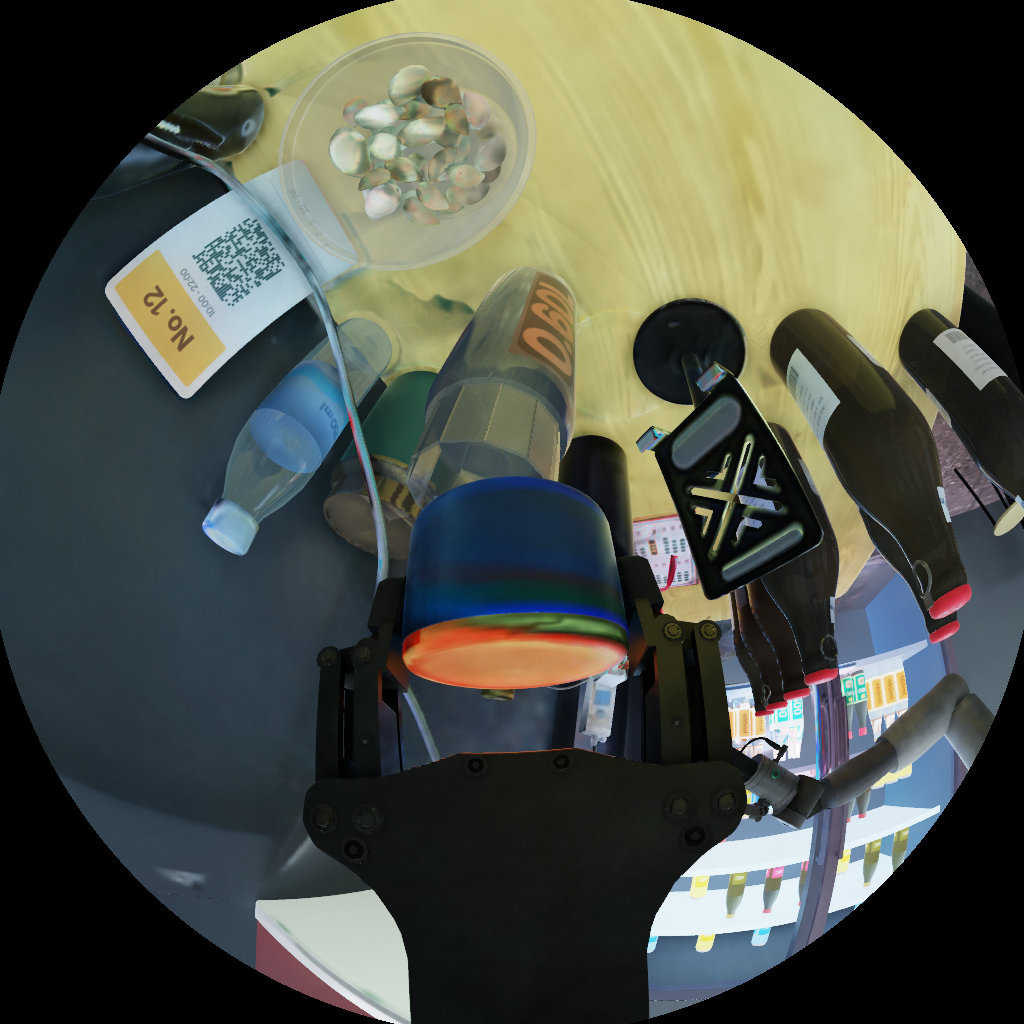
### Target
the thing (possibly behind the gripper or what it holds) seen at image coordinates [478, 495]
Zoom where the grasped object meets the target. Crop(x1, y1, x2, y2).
crop(290, 300, 760, 770)
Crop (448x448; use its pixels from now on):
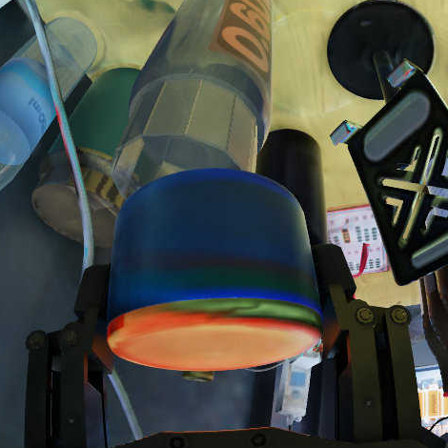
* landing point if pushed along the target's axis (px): (218, 185)
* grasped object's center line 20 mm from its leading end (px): (212, 287)
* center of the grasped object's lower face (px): (210, 232)
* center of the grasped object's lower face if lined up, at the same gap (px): (168, 232)
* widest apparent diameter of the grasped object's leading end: 187 px
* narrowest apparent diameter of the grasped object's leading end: 106 px
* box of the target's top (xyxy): [110, 131, 252, 227]
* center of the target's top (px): (179, 186)
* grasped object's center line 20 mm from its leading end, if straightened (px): (200, 287)
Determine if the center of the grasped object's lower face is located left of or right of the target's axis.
right
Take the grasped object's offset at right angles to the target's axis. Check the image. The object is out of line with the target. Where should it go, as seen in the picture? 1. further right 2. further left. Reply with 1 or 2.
2
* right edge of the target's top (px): (251, 202)
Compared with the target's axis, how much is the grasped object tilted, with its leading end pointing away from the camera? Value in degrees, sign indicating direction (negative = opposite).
3
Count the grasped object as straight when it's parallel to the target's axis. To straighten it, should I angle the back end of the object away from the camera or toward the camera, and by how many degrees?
Away from the camera, 3 degrees
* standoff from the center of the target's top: 0.021 m
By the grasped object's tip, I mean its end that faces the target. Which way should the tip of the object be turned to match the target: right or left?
Right
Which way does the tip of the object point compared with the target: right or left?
Left
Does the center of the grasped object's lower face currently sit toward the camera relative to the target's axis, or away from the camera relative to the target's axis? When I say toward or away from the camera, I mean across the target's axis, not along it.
toward
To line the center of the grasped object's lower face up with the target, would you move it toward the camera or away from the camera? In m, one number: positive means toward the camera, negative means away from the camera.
-0.006
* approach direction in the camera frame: [0.15, -0.79, 0.59]
